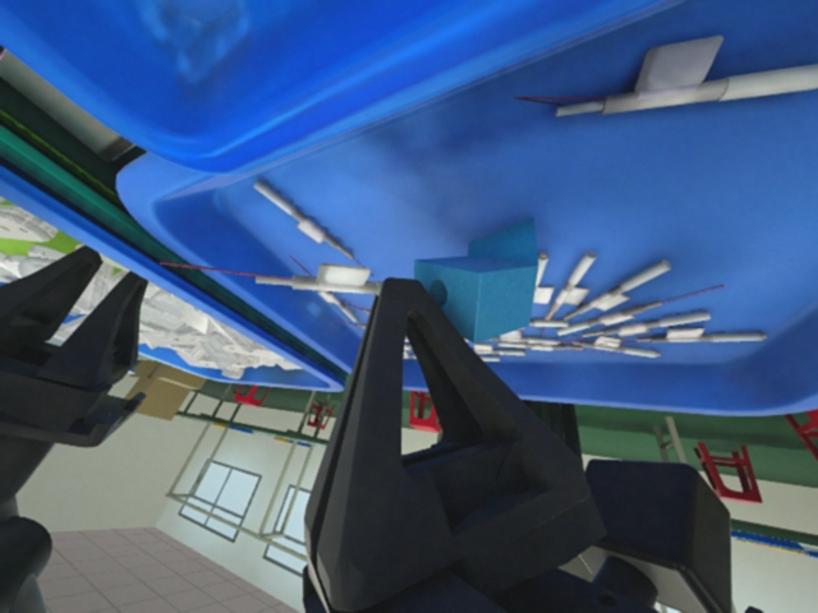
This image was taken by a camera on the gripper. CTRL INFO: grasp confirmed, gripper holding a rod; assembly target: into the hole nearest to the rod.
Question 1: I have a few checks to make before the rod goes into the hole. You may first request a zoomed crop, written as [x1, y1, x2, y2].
[360, 230, 490, 360]
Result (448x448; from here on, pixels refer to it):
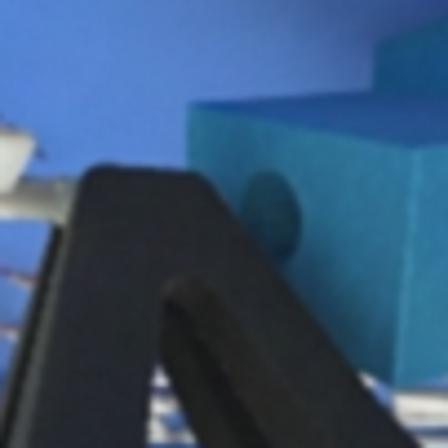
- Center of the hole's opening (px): (269, 217)
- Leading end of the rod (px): (217, 212)
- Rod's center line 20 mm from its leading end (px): (53, 199)
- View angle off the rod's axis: 60°
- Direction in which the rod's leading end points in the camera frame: [0.89, 0.04, 0.45]
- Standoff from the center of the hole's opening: 3.6 mm
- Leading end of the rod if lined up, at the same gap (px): (244, 221)
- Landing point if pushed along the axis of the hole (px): (242, 208)
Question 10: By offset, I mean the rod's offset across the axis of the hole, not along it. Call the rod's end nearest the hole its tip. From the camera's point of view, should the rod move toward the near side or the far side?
Toward the near side.
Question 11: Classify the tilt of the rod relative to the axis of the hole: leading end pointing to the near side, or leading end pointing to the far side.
Near side
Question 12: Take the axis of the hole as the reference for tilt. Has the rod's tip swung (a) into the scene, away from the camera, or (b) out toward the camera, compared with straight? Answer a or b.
b
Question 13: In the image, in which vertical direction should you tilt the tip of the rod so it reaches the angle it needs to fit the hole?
Up
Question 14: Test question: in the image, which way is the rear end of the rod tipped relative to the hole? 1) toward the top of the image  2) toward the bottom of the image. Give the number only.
1
